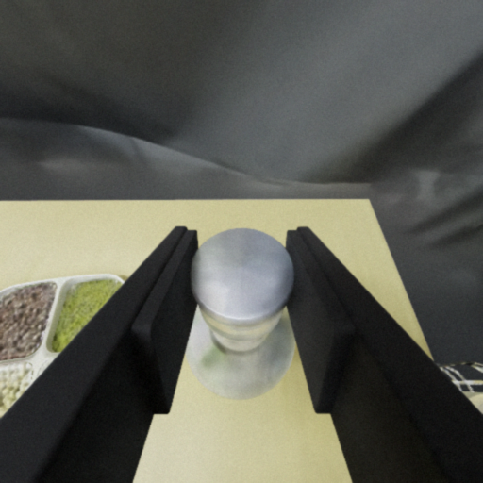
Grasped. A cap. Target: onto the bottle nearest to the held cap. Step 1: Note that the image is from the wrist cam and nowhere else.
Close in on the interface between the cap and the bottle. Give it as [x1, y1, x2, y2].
[150, 240, 300, 390]
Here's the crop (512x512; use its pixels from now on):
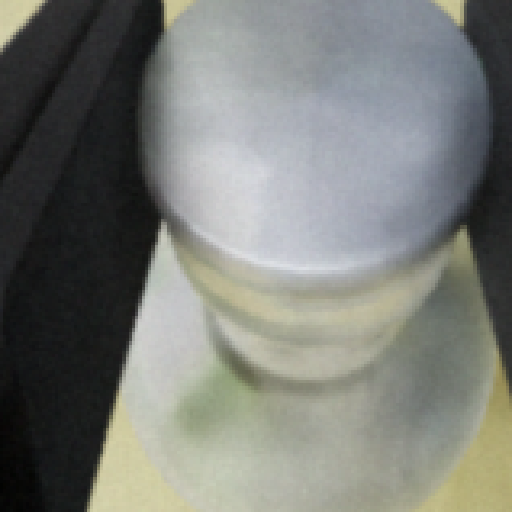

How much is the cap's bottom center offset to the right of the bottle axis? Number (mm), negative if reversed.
-0.2

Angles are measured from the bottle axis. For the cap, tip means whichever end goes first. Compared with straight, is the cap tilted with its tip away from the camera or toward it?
It's tilted with its tip toward the camera.
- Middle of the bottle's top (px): (313, 217)
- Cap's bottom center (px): (312, 201)
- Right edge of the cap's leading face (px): (455, 210)
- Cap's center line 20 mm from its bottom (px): (315, 108)
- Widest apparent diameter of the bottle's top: 256 px
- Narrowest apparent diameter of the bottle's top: 251 px
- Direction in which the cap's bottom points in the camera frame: [-0.01, 0.58, 0.81]
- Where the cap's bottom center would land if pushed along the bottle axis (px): (312, 214)
